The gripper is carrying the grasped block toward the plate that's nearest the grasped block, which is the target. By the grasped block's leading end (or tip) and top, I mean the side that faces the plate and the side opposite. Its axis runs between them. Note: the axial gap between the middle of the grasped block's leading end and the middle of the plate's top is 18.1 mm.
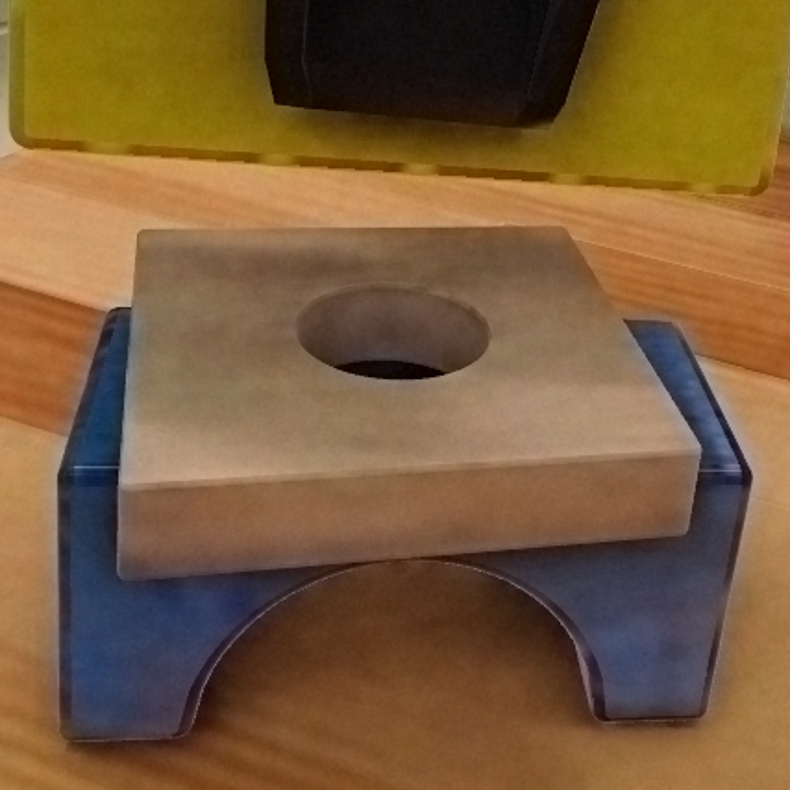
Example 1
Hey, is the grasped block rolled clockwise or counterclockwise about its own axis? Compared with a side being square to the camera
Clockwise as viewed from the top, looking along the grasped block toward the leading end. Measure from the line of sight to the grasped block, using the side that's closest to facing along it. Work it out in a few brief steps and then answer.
Across its leading end, its midline runs from [47, 96] to [732, 147]
Square to the camera, that would run from [51, 91] to [735, 152]
So it's rolled about 3° counterclockwise
So: counterclockwise
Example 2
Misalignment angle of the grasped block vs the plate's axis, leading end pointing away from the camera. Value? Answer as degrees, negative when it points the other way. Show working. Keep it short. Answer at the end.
Leading end at [403, 122]
10 mm back along its center line: [413, 14]
If it were straight, that would be at [412, 15]
The difference has a component of 0.7 px away from the camera
At about 3.14 px/mm, that's 0.7 / 3.14 = 0.2 mm
Its top leans asin(0.2 / 10) = 1° that way, so its leading end points towards the camera
So: -1
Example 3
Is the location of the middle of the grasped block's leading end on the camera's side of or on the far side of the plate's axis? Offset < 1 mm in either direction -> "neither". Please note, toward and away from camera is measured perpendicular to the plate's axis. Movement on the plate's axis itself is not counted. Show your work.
Leading end at [403, 122], plate at [389, 325]
Gap along the axis ≈ 18.1 mm
Pushed straight on, it lands at [388, 304]
Its miss has a component of 21.7 px away from the camera
Scale that way ≈ 5.23 px/mm
Offset = 21.7 / 5.23 = 4.1 mm
So: far side
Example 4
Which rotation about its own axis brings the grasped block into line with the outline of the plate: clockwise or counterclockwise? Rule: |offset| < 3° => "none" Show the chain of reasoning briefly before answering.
Across its leading end, its midline runs from [47, 96] to [732, 147]
Matched to the plate, that would run from [39, 112] to [718, 131]
So it's rolled about 8° clockwise
So: counterclockwise
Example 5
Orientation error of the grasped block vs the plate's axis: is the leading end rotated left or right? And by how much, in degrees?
left, 1°
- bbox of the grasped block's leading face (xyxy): [4, 50, 773, 205]
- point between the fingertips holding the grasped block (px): [422, 36]
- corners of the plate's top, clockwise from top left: [131, 225], [567, 222], [710, 449], [115, 485]
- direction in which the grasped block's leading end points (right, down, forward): [-0.12, 0.95, 0.30]
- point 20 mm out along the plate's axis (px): [406, 119]
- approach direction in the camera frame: [-0.11, 0.94, 0.32]
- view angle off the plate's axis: 61°
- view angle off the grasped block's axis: 71°
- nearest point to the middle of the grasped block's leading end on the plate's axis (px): [404, 139]
